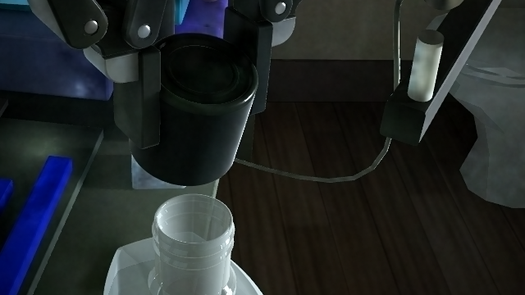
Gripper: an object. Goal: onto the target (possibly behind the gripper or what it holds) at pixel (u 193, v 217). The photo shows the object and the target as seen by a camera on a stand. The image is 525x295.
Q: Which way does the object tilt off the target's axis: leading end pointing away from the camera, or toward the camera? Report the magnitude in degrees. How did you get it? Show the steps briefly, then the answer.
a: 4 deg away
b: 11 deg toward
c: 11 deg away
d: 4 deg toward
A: If it were straight, the object would be seen about 55° from end-on
It's seen about 44° from end-on
Its top leans 55 - 44 = 11° toward the camera, so its leading end points away from the camera
Answer: c
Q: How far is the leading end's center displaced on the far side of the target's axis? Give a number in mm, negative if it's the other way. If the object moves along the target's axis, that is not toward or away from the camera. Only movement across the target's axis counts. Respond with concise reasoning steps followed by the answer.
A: Leading end at (182, 145), target at (193, 217)
Gap along the axis ≈ 49.2 mm
Pushed straight on, it lands at (180, 241)
Its miss has a component of 23.7 px toward the camera
Scale that way ≈ 1.54 px/mm
Offset = 23.7 / 1.54 = 15.4 mm
Answer: -15.4
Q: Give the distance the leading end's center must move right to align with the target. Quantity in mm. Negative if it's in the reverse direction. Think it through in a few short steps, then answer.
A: Leading end at (182, 145), target at (193, 217)
Gap along the axis ≈ 49.2 mm
Pushed straight on, it lands at (180, 241)
Its miss has a component of 12.6 px left
Scale that way ≈ 2.34 px/mm
Offset = 12.6 / 2.34 = 5.4 mm
Answer: 5.4
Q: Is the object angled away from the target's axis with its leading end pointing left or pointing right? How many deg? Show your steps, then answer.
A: Leading end at (182, 145)
30 mm back along its center line: (196, 89)
If it were straight, that would be at (183, 78)
The difference has a component of 13.3 px right
At about 2.77 px/mm, that's 13.3 / 2.77 = 4.8 mm
Its top leans asin(4.8 / 30) = 9° that way, so its leading end points left
Answer: left, 9 deg
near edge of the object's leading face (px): (179, 186)
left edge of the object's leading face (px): (128, 138)
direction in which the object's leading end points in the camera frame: [-0.24, 0.67, 0.70]
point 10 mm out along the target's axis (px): (194, 200)
